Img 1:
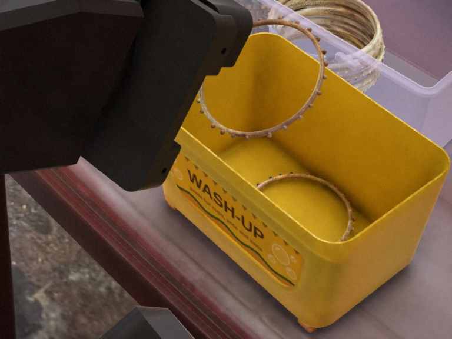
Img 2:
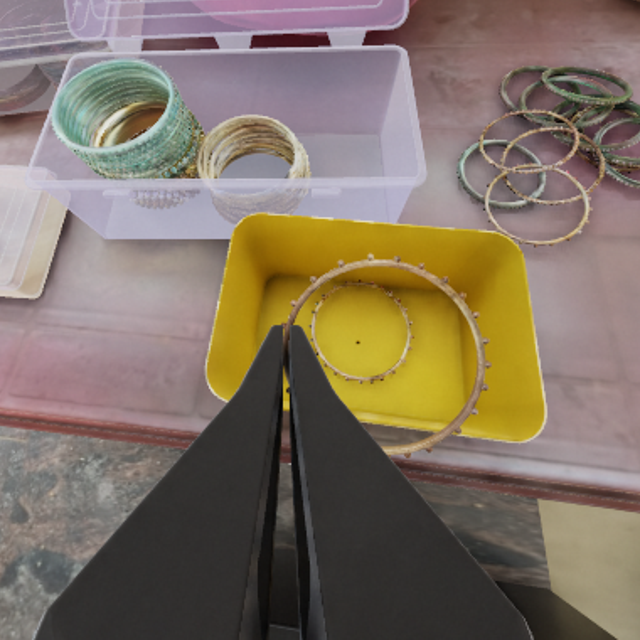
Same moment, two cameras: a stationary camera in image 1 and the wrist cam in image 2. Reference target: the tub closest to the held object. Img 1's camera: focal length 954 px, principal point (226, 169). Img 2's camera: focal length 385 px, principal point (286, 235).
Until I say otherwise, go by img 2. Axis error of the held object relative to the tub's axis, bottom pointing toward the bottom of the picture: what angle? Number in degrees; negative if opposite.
-28.3
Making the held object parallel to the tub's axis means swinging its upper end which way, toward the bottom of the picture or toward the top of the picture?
Up
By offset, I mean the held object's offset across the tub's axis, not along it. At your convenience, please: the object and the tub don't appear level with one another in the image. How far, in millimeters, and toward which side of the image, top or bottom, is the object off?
Toward the bottom, 25 mm
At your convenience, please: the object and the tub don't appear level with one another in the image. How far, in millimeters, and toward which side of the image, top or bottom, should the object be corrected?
Toward the top, 25 mm
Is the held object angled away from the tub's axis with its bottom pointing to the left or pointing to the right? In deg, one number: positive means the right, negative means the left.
6.8
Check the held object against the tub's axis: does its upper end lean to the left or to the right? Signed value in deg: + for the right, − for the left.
-6.8
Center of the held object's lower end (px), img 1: (261, 78)
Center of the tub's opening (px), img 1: (296, 127)
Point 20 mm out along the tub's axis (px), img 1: (300, 94)
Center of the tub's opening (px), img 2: (368, 310)
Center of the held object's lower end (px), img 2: (378, 355)
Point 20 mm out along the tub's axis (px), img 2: (373, 295)
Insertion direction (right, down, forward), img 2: [0.09, 0.44, 0.89]
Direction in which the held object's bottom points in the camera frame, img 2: [0.19, -0.05, 0.98]
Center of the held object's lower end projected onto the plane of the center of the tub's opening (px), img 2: (364, 373)
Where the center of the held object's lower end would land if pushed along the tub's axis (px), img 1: (256, 151)
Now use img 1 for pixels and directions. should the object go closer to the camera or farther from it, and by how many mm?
farther from the camera, 18 mm
